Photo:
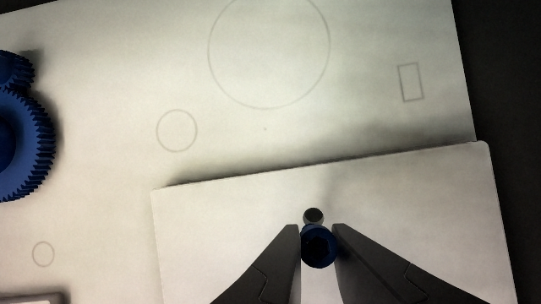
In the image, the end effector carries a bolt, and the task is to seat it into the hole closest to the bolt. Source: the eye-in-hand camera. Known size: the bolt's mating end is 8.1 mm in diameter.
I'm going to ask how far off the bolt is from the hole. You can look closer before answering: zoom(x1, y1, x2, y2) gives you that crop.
zoom(270, 180, 370, 280)
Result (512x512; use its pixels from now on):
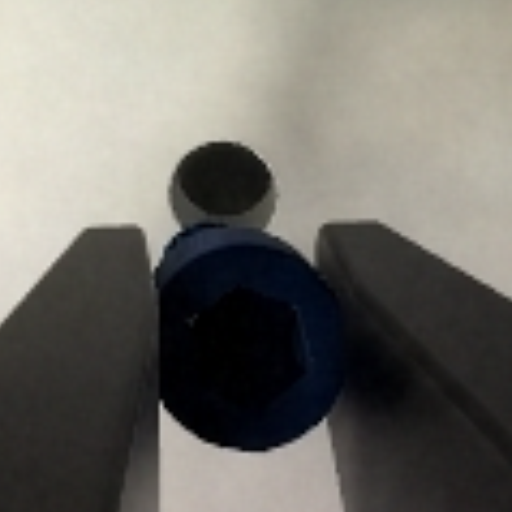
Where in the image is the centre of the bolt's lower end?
x=209, y=272
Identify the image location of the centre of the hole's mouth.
x=223, y=194
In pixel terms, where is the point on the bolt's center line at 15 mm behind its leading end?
x=227, y=307
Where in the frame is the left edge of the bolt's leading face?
x=157, y=271
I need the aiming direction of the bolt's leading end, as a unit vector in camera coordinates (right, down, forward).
[0.05, 0.10, 0.99]
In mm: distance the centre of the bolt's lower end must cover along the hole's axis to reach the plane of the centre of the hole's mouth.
Unclear from nearly end-on: probably 8 to 23 mm. A look from the side would help.
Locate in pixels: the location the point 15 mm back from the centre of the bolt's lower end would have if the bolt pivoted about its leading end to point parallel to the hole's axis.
x=205, y=320
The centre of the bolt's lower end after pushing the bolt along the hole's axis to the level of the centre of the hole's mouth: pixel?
x=211, y=243
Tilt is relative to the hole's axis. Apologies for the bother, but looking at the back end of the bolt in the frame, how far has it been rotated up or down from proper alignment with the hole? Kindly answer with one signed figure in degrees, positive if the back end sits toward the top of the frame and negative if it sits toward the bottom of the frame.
+3.7°
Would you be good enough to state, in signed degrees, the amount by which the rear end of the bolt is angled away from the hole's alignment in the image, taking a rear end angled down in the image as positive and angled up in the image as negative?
-3.7°
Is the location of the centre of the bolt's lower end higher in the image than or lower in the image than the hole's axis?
lower
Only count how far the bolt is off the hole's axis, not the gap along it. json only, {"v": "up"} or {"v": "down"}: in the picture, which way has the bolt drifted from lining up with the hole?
{"v": "down"}
